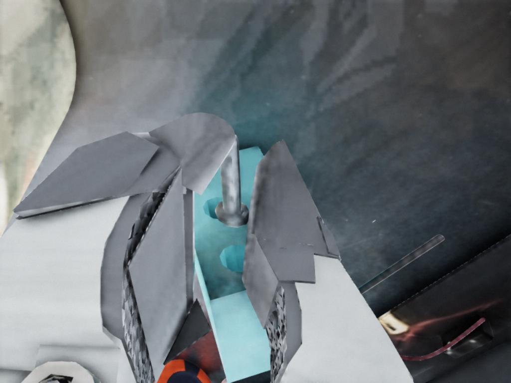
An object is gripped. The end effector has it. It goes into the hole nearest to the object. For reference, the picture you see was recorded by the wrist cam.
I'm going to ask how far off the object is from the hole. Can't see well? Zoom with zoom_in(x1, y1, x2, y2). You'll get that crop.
zoom_in(120, 150, 330, 360)
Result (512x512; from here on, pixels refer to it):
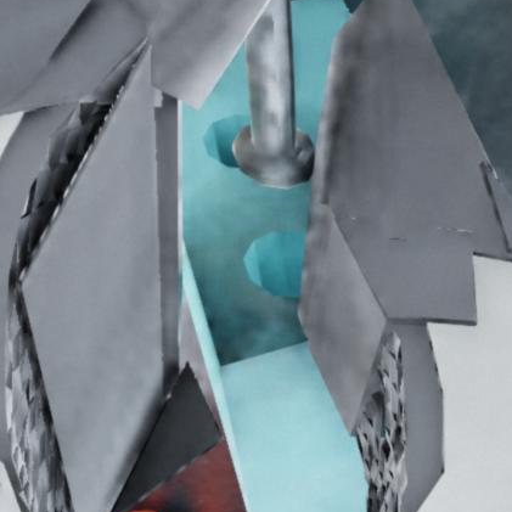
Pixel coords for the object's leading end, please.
[275, 160]
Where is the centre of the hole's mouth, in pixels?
[290, 263]
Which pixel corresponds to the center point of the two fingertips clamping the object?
[281, 34]
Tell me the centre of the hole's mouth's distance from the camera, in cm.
12.2 cm
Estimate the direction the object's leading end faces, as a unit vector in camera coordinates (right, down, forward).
[0.01, 0.75, 0.66]
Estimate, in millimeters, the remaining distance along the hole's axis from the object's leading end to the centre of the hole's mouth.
13.6 mm
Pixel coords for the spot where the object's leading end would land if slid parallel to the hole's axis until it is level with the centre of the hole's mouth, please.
[291, 263]
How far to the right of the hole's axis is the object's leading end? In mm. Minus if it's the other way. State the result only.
0.0
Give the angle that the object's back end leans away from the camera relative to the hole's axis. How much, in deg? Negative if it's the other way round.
-2
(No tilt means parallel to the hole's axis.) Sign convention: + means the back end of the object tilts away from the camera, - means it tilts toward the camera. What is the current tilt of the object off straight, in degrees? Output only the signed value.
-2
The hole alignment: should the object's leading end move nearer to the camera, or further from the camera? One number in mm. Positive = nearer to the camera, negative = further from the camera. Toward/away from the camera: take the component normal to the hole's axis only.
-0.1
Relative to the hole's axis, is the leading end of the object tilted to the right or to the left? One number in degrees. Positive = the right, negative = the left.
-4
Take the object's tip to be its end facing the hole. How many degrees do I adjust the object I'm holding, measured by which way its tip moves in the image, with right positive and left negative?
4°
